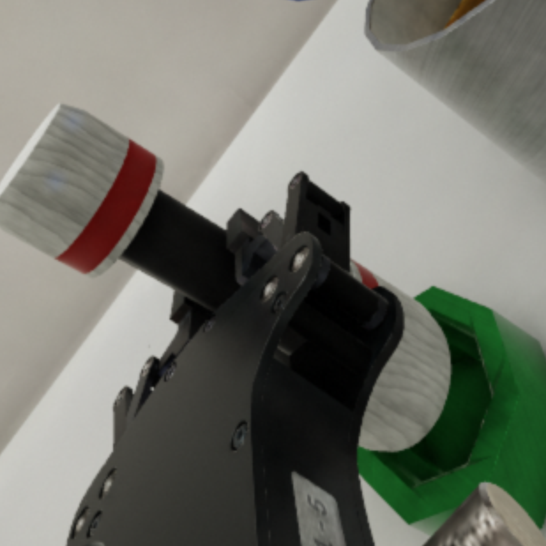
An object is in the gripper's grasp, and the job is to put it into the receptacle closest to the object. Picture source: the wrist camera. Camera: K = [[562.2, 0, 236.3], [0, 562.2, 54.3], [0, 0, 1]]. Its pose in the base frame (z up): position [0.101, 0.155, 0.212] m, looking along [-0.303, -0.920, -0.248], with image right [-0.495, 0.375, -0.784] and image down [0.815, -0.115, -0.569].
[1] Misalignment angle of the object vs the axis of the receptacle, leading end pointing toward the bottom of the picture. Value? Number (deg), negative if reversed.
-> 0
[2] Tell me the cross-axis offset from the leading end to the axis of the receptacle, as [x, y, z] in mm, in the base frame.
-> [0.3, -3.6, 0.0]
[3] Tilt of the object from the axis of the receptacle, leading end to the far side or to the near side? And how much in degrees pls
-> Far side, 1°
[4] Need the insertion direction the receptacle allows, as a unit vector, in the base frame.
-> [0.00, 0.00, -1.00]
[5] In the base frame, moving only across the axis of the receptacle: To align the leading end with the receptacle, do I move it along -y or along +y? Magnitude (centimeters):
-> -y, 0.36 cm
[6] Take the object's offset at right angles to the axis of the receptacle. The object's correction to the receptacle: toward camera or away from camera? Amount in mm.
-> Away from camera, 3.6 mm.
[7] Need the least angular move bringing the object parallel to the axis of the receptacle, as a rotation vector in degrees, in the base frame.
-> [1, 0, 0]
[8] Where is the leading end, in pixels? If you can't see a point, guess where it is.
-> (396, 374)
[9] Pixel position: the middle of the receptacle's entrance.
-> (421, 390)
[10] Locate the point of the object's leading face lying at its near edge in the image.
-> (446, 404)
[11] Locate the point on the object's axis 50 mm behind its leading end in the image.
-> (293, 314)
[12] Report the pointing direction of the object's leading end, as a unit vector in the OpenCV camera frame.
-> [0.78, 0.57, 0.27]
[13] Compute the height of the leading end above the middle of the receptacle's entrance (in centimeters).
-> 1.66 cm
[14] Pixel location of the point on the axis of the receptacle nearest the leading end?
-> (390, 371)
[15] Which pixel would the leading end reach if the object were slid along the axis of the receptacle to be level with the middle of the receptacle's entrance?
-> (428, 393)
